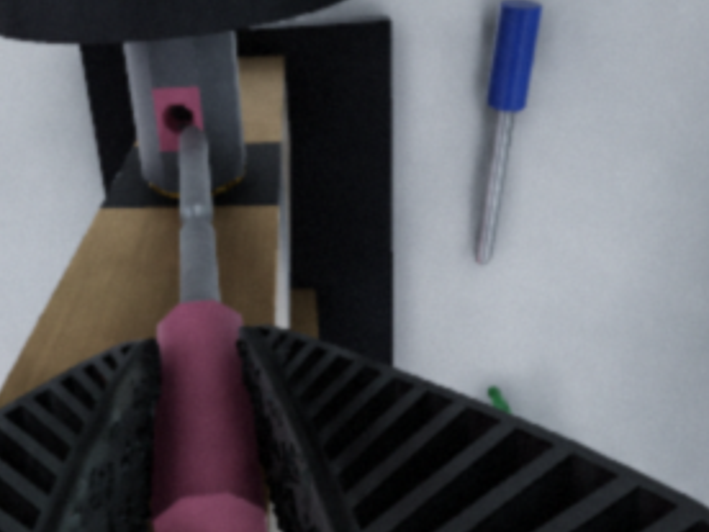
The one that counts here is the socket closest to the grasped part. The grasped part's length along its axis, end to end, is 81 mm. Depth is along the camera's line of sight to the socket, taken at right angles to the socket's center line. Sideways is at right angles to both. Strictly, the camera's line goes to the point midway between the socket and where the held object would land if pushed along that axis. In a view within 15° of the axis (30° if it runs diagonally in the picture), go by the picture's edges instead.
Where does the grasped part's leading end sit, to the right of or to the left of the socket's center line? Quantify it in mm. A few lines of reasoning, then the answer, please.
Leading end at (192, 130), socket at (178, 119)
Gap along the axis ≈ 4.7 mm
Pushed straight in, it lands at (195, 122)
Its miss has a component of 16.3 px right
Scale that way ≈ 4.25 px/mm
Offset = 16.3 / 4.25 = 3.8 mm
=> 3.8 mm right

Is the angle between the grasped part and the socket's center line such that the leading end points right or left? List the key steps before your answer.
Leading end at (192, 130)
50 mm back along its center line: (200, 302)
If it were straight, that would be at (141, 271)
The difference has a component of 66.5 px right
At about 6.62 px/mm, that's 66.5 / 6.62 = 10.0 mm
Its rear end leans asin(10.0 / 50) = 12° that way, so its leading end points left
=> Left

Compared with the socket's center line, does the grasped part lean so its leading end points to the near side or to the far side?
Near side

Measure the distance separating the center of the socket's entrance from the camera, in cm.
14.2 cm
